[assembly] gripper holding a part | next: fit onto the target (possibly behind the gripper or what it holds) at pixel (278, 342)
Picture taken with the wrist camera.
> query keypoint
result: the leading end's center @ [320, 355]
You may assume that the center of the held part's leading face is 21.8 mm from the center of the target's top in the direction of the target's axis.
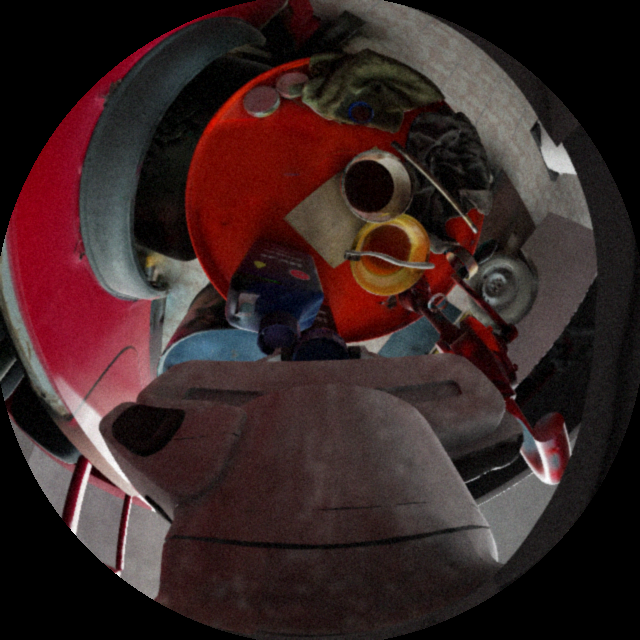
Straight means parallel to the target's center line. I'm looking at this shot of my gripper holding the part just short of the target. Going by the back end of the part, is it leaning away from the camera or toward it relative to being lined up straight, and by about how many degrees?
Toward the camera, 25°
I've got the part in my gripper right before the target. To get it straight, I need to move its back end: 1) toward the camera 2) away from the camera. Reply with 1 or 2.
2
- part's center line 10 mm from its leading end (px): [320, 359]
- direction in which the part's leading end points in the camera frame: [-0.01, -0.16, 0.99]
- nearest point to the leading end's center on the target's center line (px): [278, 358]
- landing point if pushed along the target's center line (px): [318, 339]
